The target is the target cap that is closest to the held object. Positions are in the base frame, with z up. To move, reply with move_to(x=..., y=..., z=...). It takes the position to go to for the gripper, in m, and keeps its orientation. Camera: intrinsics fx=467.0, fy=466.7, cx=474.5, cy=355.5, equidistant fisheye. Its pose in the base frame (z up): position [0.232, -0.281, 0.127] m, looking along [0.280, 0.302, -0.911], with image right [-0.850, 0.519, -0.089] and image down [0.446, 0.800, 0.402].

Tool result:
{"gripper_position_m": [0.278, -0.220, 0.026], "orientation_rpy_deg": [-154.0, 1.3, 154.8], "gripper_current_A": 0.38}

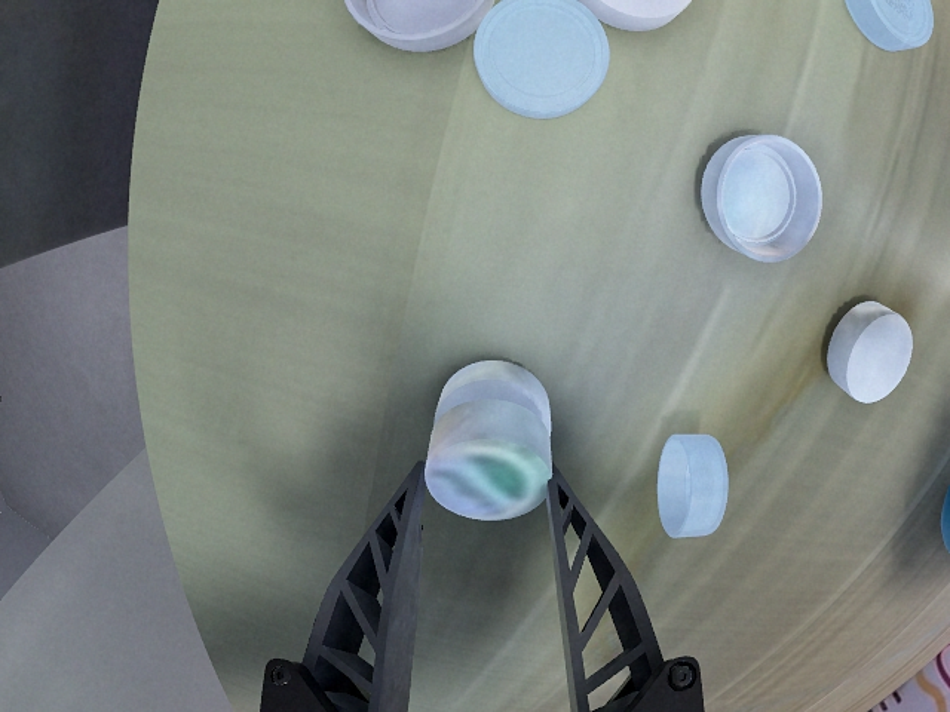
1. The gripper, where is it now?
[0.278, -0.220, 0.026]
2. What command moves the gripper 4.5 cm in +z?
move_to(x=0.278, y=-0.220, z=0.071)
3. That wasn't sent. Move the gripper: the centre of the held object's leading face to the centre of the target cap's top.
move_to(x=0.278, y=-0.220, z=0.019)
